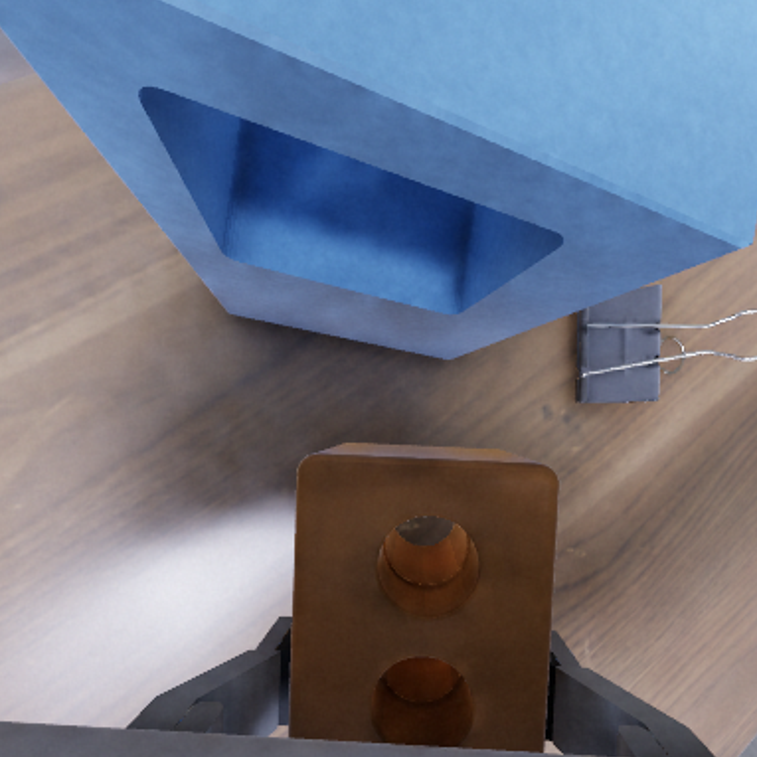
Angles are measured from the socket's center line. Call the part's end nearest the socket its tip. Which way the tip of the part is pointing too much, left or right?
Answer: It points too much to the left.

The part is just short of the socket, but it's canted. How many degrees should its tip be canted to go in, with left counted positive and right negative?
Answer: -6°

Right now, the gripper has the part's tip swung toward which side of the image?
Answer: Left

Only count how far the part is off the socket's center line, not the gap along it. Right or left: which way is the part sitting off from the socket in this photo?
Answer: right

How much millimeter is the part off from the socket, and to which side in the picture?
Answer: 19.3 mm to the right

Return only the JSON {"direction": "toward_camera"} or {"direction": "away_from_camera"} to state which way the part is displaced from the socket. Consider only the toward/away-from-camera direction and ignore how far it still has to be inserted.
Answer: {"direction": "away_from_camera"}
